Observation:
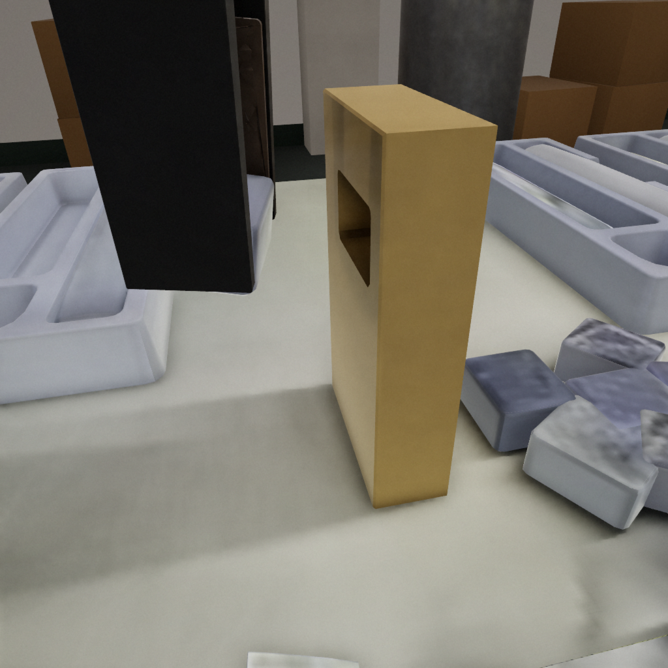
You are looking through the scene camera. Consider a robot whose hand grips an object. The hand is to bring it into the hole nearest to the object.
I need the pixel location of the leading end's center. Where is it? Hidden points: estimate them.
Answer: [265, 234]
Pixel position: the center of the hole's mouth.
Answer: [352, 225]
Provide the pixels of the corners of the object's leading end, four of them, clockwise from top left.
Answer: [275, 176], [271, 239], [254, 299], [257, 227]
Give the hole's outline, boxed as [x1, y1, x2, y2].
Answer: [337, 167, 371, 291]
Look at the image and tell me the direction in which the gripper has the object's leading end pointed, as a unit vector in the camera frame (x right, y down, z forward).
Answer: [0.99, 0.12, 0.05]
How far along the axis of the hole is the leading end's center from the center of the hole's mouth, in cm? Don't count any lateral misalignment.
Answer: 2.2 cm
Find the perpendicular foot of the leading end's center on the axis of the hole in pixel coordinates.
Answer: [264, 233]
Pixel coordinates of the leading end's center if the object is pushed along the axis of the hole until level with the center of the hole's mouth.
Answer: [356, 225]
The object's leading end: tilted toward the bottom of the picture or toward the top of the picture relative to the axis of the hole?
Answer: down
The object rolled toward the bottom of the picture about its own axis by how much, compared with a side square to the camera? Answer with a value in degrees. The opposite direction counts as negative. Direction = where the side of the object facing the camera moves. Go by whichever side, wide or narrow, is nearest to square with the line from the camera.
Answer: 25
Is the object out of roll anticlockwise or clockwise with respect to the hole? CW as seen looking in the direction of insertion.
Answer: clockwise
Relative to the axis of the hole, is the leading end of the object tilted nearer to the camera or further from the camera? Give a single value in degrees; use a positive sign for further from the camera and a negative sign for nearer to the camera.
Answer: -9
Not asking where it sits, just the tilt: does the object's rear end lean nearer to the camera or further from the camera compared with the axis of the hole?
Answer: further
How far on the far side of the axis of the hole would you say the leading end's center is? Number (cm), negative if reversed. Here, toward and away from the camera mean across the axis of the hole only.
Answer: -0.4
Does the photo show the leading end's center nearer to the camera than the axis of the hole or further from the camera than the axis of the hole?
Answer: nearer
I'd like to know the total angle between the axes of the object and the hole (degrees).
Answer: 16°
